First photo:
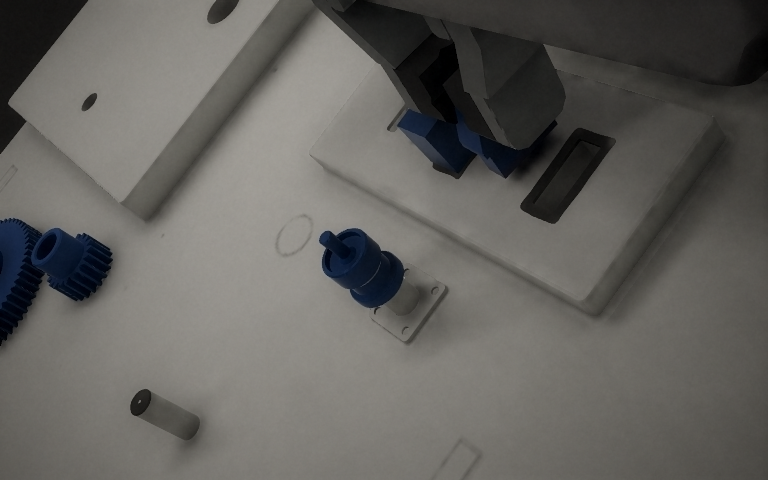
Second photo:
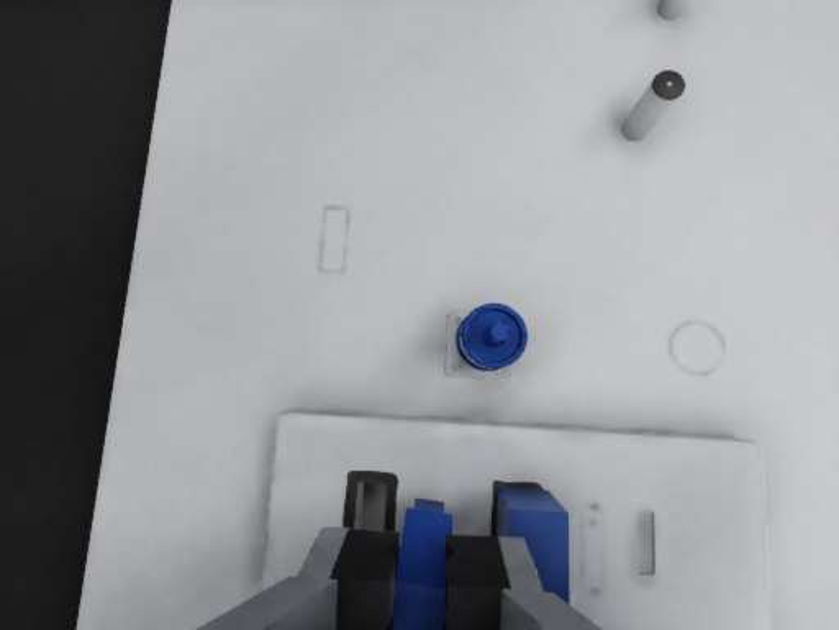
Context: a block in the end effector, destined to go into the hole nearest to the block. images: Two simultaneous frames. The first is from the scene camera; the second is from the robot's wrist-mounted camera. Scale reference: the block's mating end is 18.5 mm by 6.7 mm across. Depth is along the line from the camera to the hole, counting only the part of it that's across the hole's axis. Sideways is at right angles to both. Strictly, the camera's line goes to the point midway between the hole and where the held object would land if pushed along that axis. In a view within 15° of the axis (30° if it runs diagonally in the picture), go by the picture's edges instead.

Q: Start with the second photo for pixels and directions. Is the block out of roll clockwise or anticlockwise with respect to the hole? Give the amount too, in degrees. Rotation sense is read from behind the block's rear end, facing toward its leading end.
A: Clockwise, 5 degrees

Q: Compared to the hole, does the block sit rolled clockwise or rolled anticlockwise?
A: Clockwise

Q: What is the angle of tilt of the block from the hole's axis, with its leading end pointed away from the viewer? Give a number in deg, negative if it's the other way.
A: -5

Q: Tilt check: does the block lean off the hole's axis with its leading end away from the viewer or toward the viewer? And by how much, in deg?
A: Toward, 5 degrees
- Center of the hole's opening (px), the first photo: [566, 175]
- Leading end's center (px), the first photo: [523, 146]
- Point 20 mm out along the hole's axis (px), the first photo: [525, 126]
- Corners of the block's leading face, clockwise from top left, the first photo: [540, 115], [558, 123], [505, 179], [489, 169]
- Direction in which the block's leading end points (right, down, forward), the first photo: [0.52, 0.57, 0.64]
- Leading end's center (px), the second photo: [424, 540]
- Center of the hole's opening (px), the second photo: [369, 524]
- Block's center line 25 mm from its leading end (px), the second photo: [418, 610]
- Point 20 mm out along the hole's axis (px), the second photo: [351, 560]
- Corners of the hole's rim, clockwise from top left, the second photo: [356, 481], [387, 483], [381, 569], [350, 567]
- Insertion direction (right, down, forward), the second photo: [0.05, 0.14, 0.99]
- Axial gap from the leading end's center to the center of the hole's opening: 3.6 mm
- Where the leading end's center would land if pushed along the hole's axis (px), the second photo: [424, 534]
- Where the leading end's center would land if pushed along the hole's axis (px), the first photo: [530, 154]

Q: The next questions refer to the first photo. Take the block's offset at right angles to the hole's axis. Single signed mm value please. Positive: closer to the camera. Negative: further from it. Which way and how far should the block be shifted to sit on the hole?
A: 13.1

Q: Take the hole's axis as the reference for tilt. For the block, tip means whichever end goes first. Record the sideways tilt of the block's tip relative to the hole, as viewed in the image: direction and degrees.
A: Left, 5°

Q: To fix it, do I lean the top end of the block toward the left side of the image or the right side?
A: Left side
